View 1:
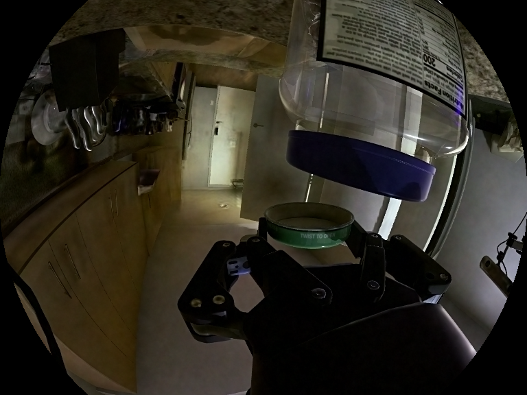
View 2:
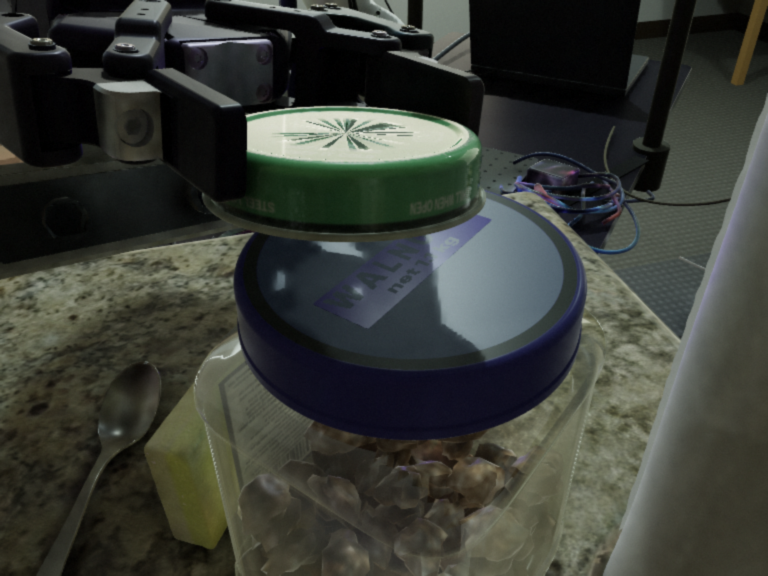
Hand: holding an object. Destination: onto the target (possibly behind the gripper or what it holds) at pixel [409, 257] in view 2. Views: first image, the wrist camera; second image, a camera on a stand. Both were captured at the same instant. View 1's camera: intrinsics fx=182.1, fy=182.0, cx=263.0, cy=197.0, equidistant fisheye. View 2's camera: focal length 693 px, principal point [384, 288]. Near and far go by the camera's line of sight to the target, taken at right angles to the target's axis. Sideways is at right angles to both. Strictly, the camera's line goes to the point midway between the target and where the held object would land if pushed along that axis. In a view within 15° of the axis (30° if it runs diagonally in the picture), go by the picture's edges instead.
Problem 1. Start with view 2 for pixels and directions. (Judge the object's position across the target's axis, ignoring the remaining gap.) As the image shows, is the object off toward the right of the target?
No

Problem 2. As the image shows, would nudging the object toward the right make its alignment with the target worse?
No

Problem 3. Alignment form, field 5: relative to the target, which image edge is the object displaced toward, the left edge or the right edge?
Left edge

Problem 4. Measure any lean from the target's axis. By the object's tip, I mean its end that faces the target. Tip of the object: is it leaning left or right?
Left.

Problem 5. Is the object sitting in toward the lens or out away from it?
in

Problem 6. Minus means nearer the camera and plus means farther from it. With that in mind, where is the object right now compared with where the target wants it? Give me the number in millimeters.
-24.1 mm

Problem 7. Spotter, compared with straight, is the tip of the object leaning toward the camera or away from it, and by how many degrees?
Toward the camera, 11°

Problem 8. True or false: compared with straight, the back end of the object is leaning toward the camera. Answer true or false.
false

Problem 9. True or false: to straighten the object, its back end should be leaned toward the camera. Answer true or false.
true
